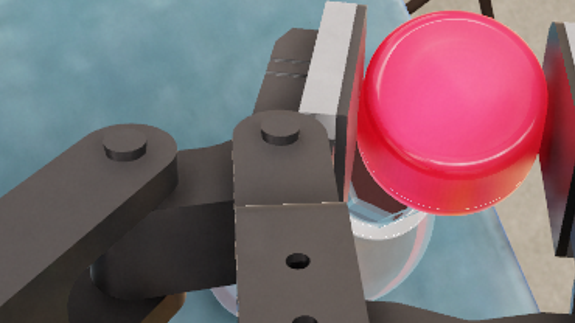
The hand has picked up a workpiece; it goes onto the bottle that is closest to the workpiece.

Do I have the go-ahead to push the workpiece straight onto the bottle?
No. Swing the workpiece's rear end 12 degrees right and 10 degrees toward the bottom of the picture, pivoting on its leading end. Shift the workpiece 5.3 mm right and 5.3 mm toward the top of the picture. Then guide it straight on.
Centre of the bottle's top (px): (393,164)
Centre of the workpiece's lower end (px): (448,129)
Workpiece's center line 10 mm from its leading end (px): (453,106)
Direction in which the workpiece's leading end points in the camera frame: [-0.09, 0.37, 0.92]
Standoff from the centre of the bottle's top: 62.0 mm
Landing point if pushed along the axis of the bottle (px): (370,185)
